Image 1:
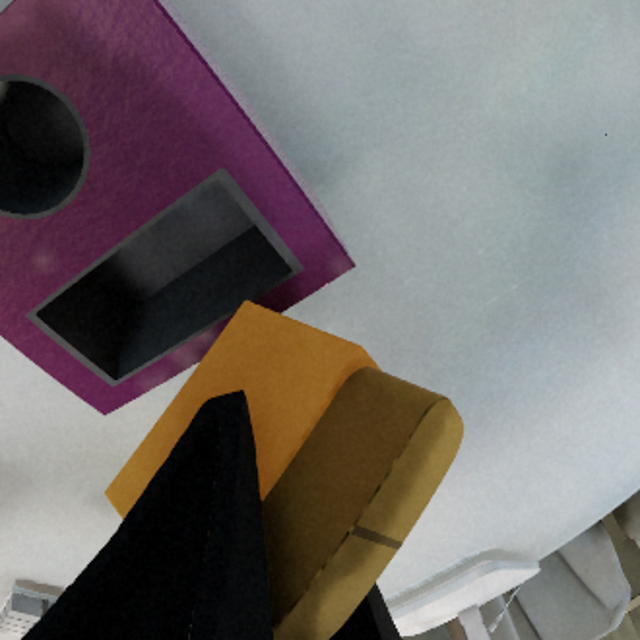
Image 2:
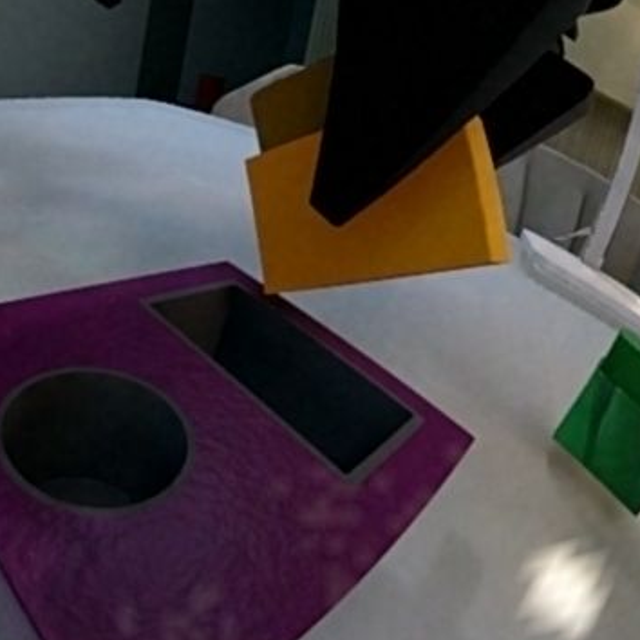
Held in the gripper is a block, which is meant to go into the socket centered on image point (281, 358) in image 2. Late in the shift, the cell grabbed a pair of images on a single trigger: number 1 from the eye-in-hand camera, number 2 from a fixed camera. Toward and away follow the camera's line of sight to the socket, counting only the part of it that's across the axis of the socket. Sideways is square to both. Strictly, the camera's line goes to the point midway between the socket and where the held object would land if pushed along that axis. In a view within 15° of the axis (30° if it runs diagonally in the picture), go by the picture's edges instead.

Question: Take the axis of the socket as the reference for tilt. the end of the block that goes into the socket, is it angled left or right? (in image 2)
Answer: right
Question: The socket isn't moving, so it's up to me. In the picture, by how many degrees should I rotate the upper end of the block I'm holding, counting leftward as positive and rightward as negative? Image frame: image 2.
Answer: -30°
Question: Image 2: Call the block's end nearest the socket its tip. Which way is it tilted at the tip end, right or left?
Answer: right
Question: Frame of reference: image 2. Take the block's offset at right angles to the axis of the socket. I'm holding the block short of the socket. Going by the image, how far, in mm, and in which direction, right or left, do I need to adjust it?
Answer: 18 mm, left
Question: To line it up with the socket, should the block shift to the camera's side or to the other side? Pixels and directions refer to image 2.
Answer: the camera's side
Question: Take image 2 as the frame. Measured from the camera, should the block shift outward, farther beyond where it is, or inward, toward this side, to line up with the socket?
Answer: Inward
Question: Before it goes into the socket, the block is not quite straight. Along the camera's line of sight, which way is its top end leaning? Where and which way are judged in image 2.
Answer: Away from the camera
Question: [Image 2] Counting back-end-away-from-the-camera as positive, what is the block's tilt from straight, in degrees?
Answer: 21 degrees
